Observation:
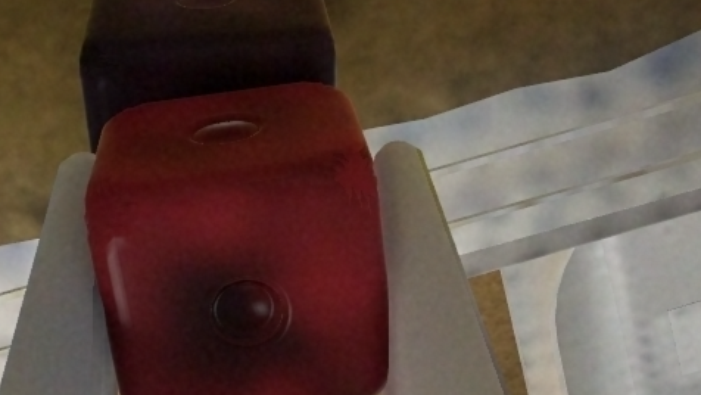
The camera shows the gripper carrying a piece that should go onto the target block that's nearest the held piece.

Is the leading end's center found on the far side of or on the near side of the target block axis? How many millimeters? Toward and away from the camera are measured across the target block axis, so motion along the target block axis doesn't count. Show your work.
Leading end at (239, 197), target block at (212, 159)
Gap along the axis ≈ 4.3 mm
Pushed straight on, it lands at (239, 182)
Its miss has a component of 23.1 px to the far side
Scale that way ≈ 6.09 px/mm
Offset = 23.1 / 6.09 = 3.8 mm
Answer: 3.8 mm to the far side
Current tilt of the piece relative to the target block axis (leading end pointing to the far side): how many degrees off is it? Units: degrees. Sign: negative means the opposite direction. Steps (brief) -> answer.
If it were straight, the piece would be seen about 31° from end-on
It's seen about 24° from end-on
Its rear end leans 31 - 24 = 7° to the near side, so its leading end points to the far side
Answer: 7
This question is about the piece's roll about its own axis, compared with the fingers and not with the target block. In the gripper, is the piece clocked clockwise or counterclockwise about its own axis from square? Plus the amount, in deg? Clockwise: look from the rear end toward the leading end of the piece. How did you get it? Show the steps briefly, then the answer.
Across its leading end, its midline runs from (126, 213) to (353, 182)
Square in the fingers, that would run from (124, 202) to (354, 193)
So it's rolled about 6° counterclockwise
Answer: 6° counterclockwise
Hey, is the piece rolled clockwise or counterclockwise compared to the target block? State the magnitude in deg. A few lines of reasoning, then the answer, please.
Across its leading end, its midline runs from (126, 213) to (353, 182)
Matched to the target block, that would run from (125, 205) to (354, 190)
So it's rolled about 5° counterclockwise
Answer: 5° counterclockwise
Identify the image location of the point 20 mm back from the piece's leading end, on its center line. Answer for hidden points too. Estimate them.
(243, 262)
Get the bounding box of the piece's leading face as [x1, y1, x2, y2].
[105, 73, 364, 312]
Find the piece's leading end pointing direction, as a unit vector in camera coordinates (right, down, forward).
[-0.04, -0.39, 0.92]
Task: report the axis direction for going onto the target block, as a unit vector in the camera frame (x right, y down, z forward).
[-0.04, -0.51, 0.86]
